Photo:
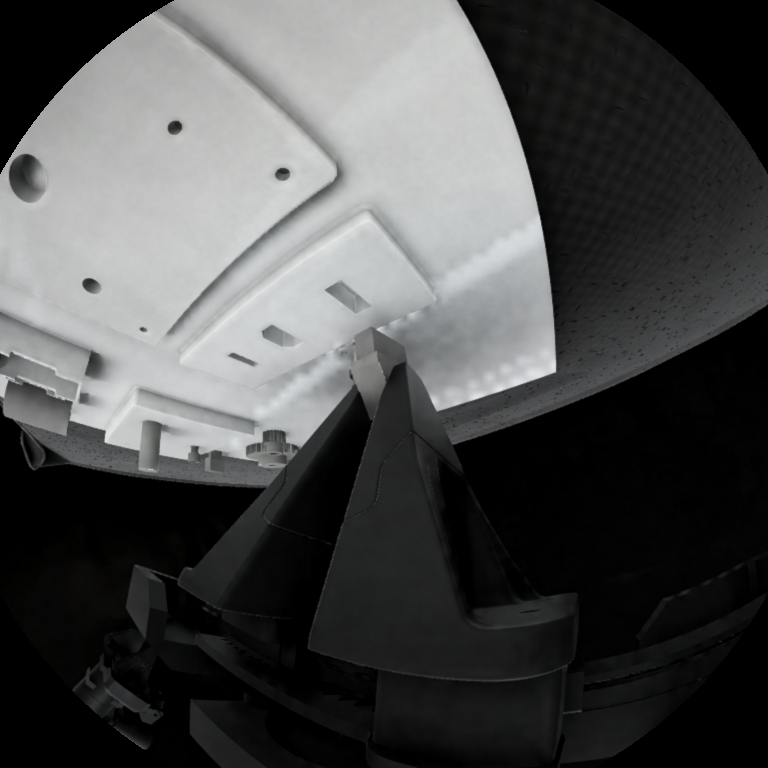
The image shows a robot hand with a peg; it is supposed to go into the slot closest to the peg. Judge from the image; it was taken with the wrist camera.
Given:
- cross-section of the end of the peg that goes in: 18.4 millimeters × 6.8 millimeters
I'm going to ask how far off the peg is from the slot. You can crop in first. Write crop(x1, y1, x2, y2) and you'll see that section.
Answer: crop(280, 250, 450, 420)
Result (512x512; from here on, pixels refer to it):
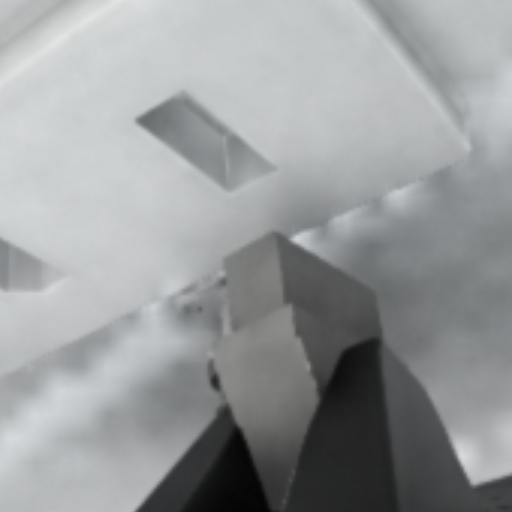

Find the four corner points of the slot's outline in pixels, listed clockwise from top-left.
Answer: [132, 121], [183, 91], [278, 170], [230, 195]

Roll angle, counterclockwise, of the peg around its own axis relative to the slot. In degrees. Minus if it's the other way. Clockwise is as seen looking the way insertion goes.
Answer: 5

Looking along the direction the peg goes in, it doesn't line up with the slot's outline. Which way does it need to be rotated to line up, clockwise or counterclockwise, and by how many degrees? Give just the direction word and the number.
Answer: clockwise 5

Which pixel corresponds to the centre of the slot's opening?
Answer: [208, 146]

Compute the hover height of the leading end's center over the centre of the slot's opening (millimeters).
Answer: 22

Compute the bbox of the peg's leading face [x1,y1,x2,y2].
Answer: [222, 229, 374, 313]

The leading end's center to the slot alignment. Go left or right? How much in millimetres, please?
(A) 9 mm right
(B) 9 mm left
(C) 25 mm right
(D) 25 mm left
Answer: B

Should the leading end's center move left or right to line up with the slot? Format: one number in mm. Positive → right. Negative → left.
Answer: -9

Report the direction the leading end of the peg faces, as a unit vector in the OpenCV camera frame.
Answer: [-0.14, -0.92, 0.38]

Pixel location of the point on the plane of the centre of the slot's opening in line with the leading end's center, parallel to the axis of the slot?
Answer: [279, 123]

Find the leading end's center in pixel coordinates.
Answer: [302, 275]

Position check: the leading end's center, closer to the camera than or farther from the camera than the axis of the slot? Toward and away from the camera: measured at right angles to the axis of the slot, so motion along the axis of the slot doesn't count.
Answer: Closer
